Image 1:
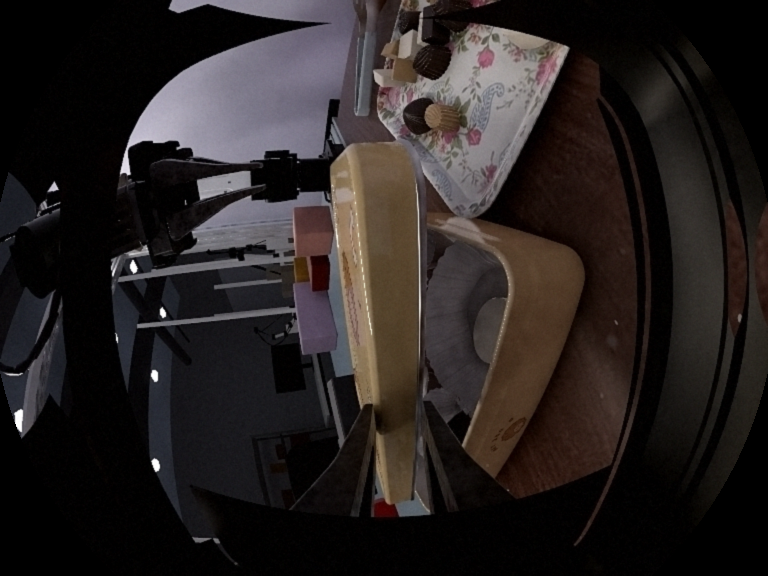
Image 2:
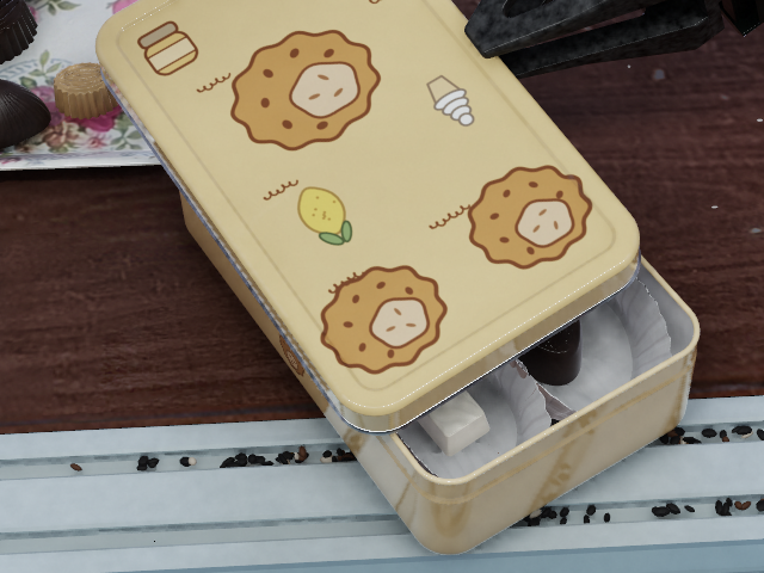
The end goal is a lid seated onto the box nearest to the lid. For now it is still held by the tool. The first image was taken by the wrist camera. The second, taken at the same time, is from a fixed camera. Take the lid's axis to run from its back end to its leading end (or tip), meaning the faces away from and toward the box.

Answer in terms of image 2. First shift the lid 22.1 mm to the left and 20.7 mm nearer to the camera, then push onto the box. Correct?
Not yet. That move goes the wrong way. Swing the lid's back end 3 degrees to the right and 8 degrees further from the camera, pivoting on its leading end. Shift the lid 22.1 mm to the right and 20.7 mm nearer to the camera. Then push it straight on.
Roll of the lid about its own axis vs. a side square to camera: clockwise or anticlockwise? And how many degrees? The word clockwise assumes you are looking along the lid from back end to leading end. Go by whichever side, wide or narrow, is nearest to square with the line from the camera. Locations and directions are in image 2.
24 degrees anticlockwise
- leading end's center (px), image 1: (384, 340)
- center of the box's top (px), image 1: (410, 382)
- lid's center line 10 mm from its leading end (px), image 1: (366, 344)
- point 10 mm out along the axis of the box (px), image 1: (395, 386)
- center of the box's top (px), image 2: (424, 227)
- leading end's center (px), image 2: (360, 158)
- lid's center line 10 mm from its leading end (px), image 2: (357, 143)
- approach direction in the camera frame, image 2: [0.03, 0.58, 0.81]
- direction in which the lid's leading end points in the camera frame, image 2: [0.08, 0.46, 0.88]
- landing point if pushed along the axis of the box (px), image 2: (361, 184)
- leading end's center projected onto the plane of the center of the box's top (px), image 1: (409, 336)
